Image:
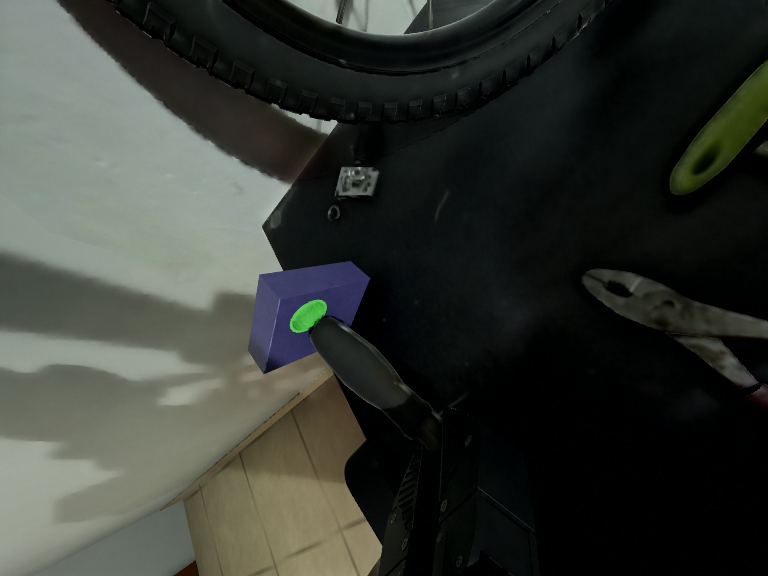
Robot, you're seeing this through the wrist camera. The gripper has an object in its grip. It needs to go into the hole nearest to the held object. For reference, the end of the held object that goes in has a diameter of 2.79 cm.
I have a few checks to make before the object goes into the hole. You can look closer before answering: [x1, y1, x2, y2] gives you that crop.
[260, 250, 440, 430]
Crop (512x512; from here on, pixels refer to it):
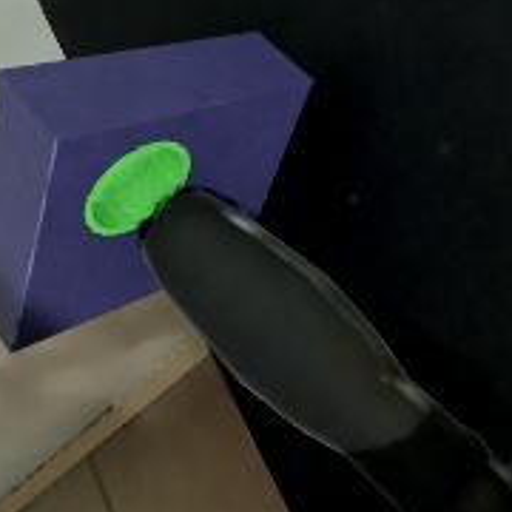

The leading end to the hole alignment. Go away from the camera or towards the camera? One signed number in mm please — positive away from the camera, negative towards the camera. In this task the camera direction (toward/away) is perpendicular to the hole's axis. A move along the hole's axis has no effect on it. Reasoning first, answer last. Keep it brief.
Leading end at (169, 217), hole at (139, 189)
Gap along the axis ≈ 6.9 mm
Pushed straight in, it lands at (155, 201)
Its miss has a component of 20.1 px away from the camera
Scale that way ≈ 1.93 px/mm
Offset = 20.1 / 1.93 = 10.4 mm
=> -10.4

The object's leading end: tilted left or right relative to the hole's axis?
Left

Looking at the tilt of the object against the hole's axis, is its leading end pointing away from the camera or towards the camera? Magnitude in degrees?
0°

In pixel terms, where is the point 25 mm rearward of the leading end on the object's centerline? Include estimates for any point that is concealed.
(226, 274)

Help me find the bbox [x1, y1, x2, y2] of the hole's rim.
[92, 147, 183, 229]

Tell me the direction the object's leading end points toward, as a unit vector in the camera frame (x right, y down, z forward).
[-0.71, -0.55, 0.44]

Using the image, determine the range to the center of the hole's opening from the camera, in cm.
22.6 cm
